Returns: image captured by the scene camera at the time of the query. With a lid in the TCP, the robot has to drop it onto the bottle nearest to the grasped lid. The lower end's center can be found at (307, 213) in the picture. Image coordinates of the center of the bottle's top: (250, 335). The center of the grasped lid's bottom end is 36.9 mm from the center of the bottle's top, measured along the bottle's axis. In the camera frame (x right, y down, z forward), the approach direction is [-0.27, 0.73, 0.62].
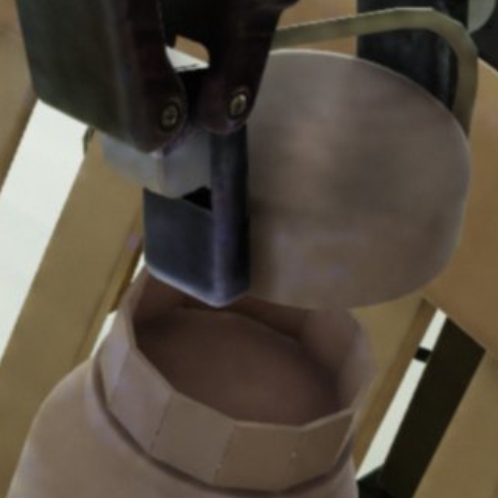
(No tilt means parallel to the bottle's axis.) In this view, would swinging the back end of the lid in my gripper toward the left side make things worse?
Yes
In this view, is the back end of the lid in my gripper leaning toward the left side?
Yes
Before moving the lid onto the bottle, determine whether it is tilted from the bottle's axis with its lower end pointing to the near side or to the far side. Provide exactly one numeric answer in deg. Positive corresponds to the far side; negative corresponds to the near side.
-1
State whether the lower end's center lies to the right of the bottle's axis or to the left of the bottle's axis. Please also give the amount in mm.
1.8 mm right
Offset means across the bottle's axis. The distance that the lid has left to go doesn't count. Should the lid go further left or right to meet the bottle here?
left
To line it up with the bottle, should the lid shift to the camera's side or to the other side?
the other side
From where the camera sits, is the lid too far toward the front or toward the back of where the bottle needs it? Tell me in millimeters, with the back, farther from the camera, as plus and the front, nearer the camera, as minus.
-3.2 mm
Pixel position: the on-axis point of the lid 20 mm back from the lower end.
(320, 130)
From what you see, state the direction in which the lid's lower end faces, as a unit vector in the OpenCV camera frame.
[-0.11, 0.79, 0.60]
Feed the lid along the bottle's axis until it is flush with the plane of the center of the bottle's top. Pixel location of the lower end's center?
(254, 348)
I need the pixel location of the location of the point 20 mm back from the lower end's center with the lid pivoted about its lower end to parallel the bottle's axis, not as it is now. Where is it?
(337, 137)
